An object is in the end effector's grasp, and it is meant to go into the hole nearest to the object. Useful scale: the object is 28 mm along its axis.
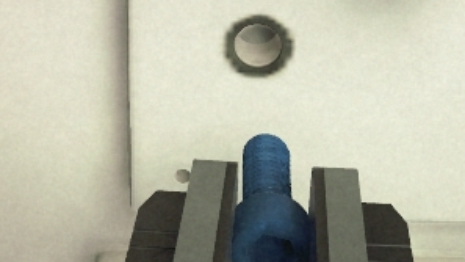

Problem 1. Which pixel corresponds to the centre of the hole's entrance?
(257,47)
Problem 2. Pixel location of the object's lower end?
(266,153)
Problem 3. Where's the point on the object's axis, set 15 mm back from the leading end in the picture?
(269,205)
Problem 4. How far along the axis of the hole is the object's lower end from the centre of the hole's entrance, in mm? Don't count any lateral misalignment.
33 mm
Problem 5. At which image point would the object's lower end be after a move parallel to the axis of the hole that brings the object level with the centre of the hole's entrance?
(259,60)
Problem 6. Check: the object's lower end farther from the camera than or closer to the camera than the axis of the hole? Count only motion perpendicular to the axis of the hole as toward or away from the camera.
farther
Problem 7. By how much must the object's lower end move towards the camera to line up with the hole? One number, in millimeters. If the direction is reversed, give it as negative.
3
